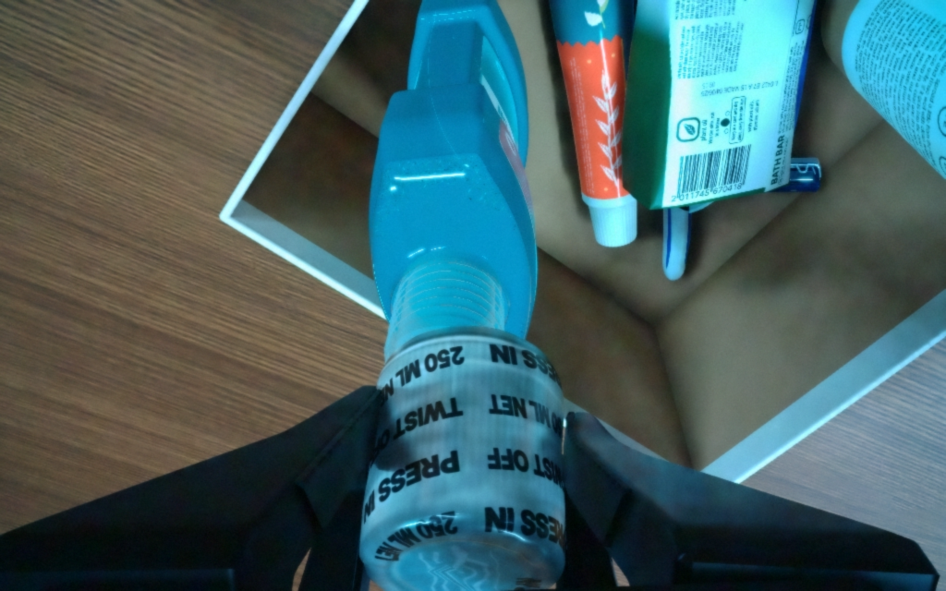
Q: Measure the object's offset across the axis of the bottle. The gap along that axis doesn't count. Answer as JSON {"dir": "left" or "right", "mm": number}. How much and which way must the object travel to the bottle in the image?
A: {"dir": "left", "mm": 5}
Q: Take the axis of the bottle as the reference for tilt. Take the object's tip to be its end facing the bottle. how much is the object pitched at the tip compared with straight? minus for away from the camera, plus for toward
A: +13°
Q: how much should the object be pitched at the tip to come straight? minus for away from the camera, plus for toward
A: -13°
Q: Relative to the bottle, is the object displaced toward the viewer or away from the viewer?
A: Toward the viewer
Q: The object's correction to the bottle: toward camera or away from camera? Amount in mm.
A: Away from camera, 11 mm.
